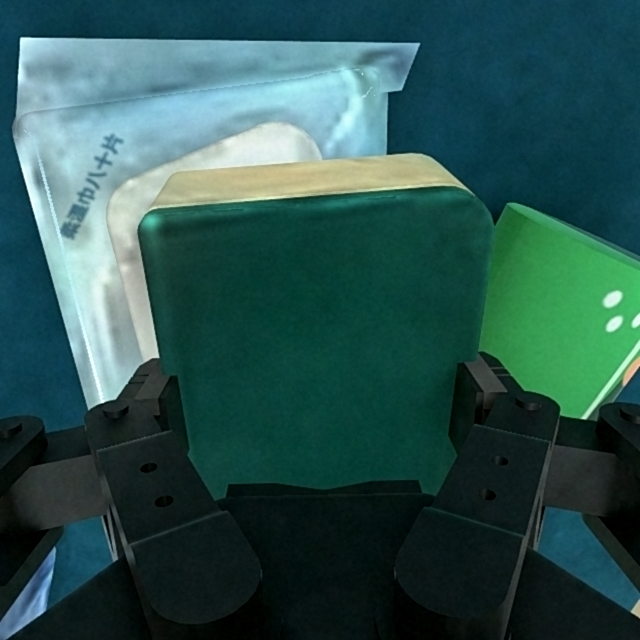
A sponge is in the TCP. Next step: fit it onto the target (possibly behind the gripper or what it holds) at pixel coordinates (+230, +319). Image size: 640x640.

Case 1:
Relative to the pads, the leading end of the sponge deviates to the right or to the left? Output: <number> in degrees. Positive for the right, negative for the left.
-3
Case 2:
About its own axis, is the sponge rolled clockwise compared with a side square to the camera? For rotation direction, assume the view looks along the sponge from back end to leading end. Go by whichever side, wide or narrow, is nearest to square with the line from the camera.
yes
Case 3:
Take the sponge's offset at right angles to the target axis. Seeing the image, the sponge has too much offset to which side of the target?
The right
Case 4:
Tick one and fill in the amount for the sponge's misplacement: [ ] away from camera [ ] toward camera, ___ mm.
Toward camera, 3.6 mm
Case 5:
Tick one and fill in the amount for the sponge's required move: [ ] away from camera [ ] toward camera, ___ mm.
Away from camera, 3.6 mm
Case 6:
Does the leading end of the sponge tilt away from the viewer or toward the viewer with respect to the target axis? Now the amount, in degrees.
4° toward
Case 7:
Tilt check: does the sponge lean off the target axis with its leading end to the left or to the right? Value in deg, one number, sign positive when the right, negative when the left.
0
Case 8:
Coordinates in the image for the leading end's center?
(312, 336)
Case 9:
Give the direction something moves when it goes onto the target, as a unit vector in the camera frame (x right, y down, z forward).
[-0.07, -0.43, 0.90]
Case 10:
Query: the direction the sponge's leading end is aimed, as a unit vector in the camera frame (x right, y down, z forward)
[-0.07, -0.48, 0.87]
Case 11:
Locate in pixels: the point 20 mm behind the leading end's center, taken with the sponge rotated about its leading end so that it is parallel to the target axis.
(317, 369)
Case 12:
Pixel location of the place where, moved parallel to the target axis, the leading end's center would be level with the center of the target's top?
(309, 311)
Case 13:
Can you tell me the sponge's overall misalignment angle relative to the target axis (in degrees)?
4
